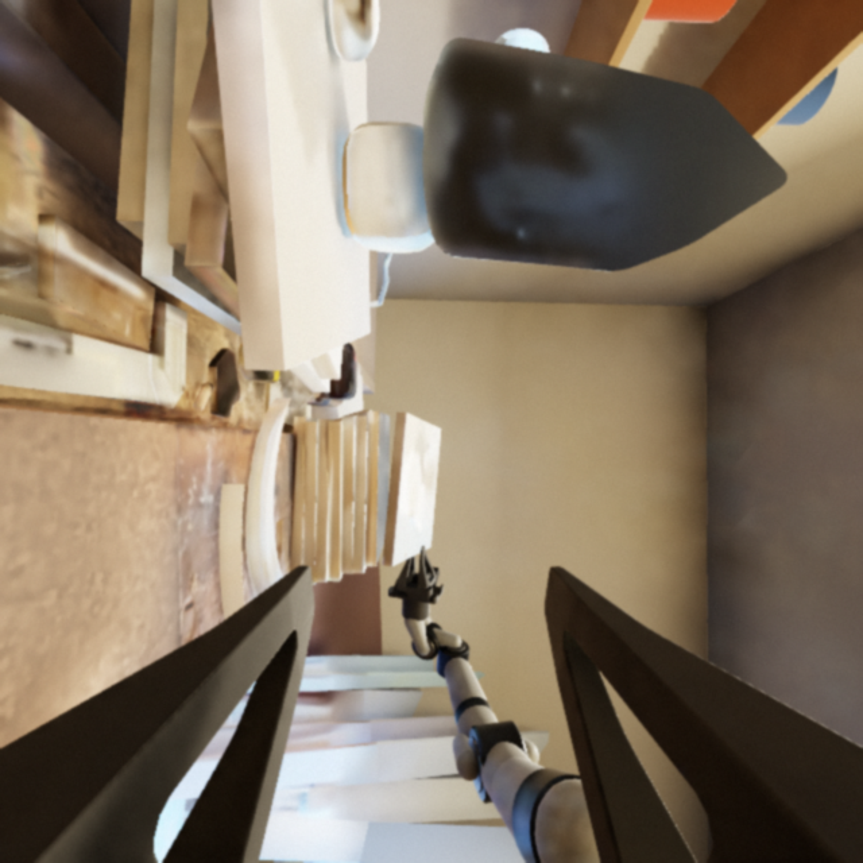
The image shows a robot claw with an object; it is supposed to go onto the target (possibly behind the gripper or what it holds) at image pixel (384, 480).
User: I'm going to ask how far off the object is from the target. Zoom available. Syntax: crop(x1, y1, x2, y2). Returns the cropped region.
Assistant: crop(220, 260, 520, 560)
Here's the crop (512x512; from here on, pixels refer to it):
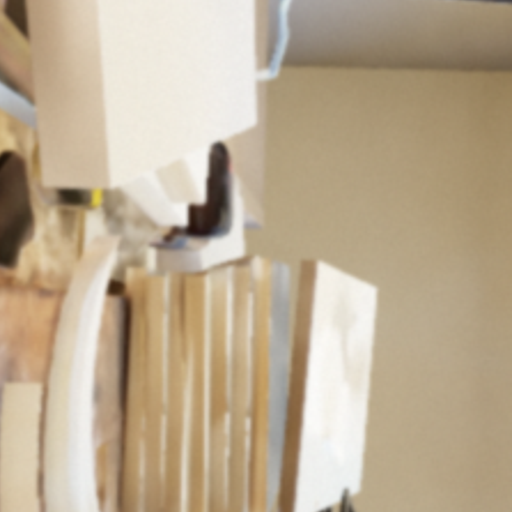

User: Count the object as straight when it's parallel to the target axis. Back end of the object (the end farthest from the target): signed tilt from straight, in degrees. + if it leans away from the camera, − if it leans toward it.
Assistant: -16°

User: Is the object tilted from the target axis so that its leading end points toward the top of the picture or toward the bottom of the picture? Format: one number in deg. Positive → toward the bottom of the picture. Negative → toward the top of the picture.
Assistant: -4

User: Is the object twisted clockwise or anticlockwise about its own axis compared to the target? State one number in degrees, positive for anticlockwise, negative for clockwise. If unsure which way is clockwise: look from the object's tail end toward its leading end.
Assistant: -6

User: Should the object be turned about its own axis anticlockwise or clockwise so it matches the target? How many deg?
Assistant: anticlockwise, 6°
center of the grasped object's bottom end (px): (326, 387)
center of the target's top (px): (279, 377)
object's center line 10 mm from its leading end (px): (334, 388)
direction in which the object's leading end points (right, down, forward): [-0.96, -0.06, 0.28]
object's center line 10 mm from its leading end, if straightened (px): (334, 388)
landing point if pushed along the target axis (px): (280, 387)
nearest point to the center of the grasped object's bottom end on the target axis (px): (326, 378)
